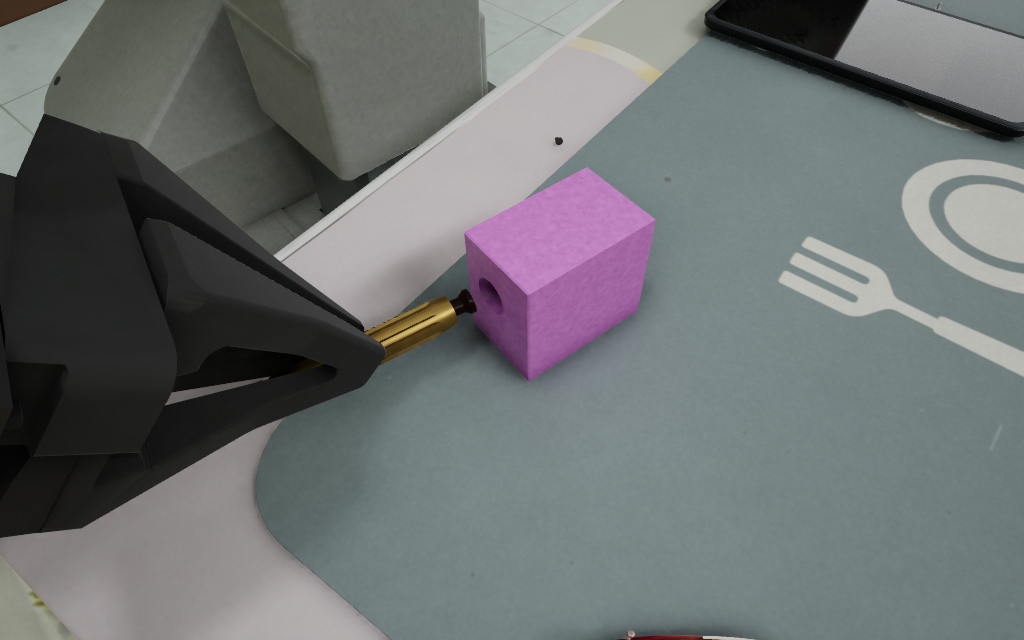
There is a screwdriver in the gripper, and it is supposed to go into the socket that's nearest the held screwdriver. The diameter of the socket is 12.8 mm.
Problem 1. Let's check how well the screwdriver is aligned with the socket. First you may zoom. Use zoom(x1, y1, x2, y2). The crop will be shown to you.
zoom(360, 220, 520, 380)
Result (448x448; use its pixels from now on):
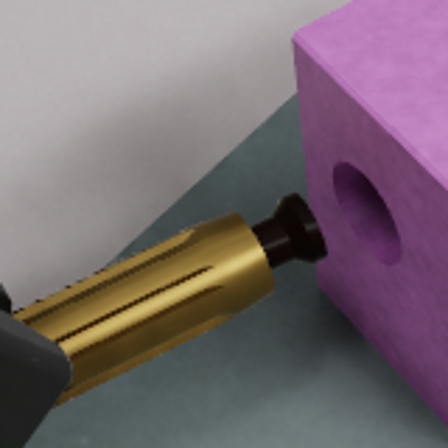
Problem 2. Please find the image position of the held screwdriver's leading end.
(311, 223)
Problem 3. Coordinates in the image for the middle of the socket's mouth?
(366, 214)
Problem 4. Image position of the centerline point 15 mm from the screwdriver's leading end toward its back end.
(186, 285)
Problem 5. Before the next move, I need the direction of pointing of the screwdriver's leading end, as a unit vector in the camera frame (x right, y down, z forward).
[0.86, -0.44, 0.27]
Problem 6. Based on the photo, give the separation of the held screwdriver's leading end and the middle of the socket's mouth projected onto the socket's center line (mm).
6.1
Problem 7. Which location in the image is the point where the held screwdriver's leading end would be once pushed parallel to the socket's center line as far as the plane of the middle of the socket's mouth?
(357, 197)
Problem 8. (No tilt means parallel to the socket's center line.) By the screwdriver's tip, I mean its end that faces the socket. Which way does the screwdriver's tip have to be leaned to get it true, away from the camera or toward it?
Away
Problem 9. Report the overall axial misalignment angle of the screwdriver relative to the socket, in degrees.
7
